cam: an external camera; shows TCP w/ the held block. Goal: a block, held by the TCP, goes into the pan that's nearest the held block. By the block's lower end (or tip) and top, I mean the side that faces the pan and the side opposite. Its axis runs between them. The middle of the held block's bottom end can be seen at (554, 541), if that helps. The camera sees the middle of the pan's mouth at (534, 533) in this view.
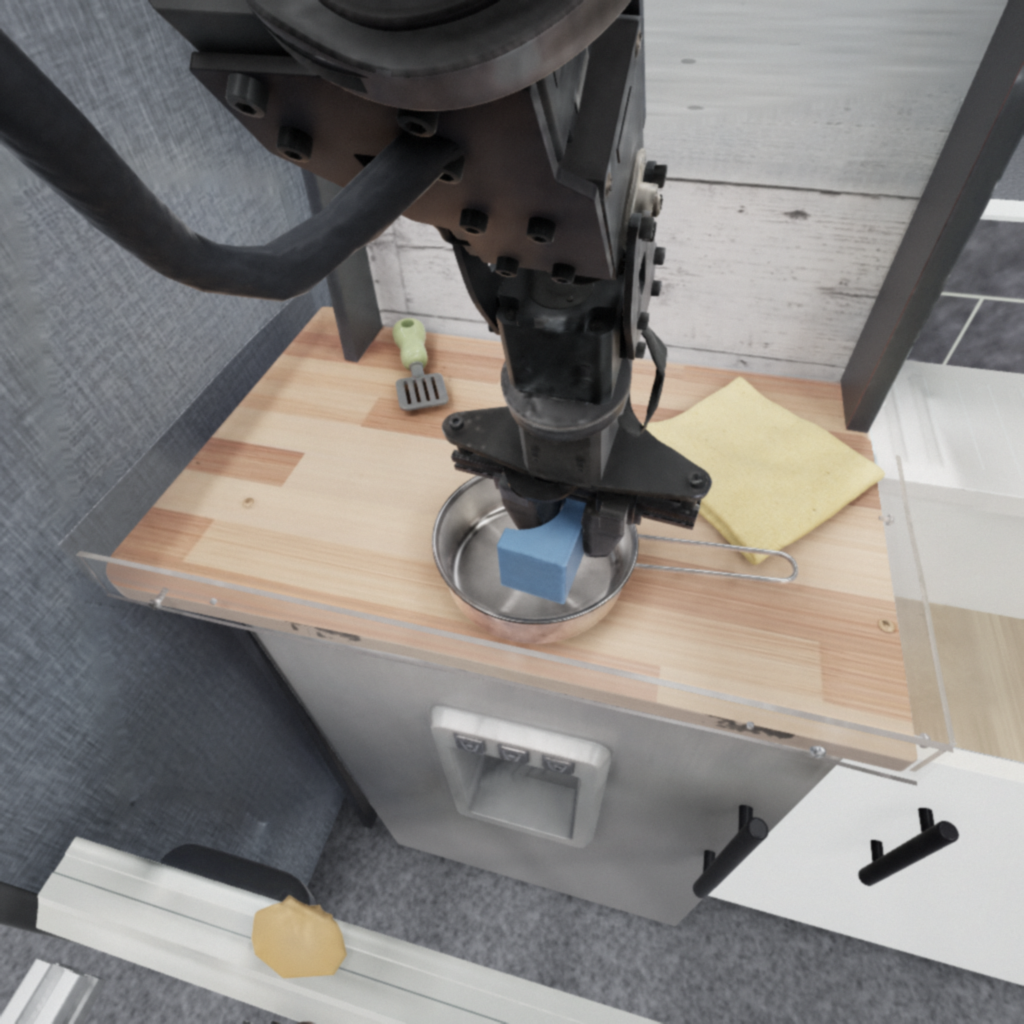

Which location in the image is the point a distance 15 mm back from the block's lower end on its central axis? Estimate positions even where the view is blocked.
(554, 522)
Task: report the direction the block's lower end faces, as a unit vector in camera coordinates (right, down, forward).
[0.04, 0.63, 0.78]
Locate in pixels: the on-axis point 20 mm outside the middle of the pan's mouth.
(534, 505)
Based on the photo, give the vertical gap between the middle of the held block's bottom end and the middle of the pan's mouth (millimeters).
4
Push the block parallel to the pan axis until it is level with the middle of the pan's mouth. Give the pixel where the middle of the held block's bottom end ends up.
(554, 547)
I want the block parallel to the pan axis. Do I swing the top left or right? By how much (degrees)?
0.1° right
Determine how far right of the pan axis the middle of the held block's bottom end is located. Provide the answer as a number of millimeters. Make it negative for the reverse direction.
9
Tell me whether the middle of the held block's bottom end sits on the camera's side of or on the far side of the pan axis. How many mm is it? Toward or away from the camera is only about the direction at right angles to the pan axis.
8 mm to the camera's side
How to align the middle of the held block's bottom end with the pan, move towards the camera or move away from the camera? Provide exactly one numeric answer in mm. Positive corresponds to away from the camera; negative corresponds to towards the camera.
8
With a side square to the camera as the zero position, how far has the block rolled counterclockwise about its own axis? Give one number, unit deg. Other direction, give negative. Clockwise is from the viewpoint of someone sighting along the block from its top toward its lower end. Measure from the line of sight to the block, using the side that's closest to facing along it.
-17.9
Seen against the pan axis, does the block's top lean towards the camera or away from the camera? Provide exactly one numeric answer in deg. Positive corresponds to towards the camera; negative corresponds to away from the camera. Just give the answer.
2.4
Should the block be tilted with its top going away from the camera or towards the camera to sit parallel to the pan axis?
Away
